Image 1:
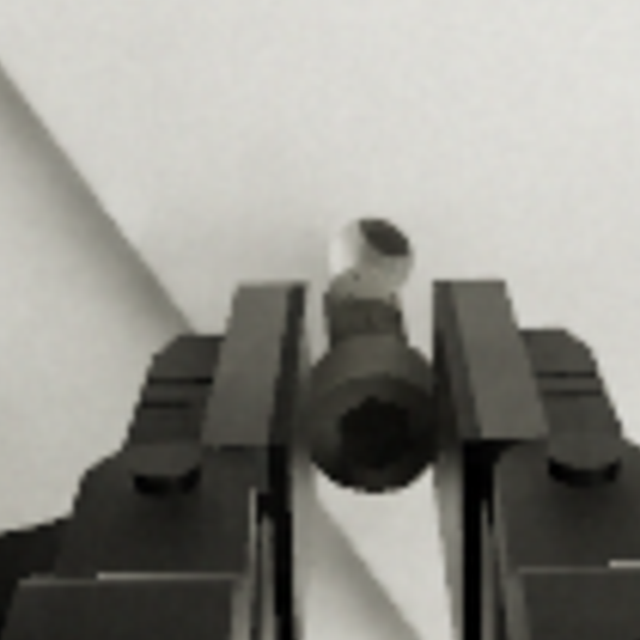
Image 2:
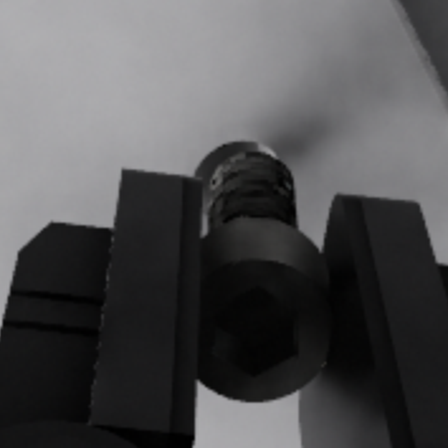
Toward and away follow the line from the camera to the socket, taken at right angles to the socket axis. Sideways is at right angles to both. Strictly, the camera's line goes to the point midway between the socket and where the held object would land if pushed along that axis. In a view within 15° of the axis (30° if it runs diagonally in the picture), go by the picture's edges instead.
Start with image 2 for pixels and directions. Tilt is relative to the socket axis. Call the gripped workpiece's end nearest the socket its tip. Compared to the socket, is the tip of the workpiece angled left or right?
Right.
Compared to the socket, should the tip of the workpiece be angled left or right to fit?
Left.
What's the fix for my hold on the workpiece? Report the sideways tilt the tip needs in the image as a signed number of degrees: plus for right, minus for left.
-9°
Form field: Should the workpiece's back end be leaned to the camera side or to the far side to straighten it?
The back end should be leaned 13° to the far side.
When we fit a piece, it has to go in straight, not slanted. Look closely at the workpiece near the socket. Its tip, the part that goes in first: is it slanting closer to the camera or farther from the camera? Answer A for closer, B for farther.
B
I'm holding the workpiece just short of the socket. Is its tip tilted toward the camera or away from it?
Away from the camera.
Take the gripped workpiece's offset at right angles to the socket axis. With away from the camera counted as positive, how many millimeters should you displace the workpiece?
3 mm
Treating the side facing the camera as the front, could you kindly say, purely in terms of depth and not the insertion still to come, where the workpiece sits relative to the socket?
In front of it
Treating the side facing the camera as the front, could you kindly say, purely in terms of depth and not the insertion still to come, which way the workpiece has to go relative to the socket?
Toward the back
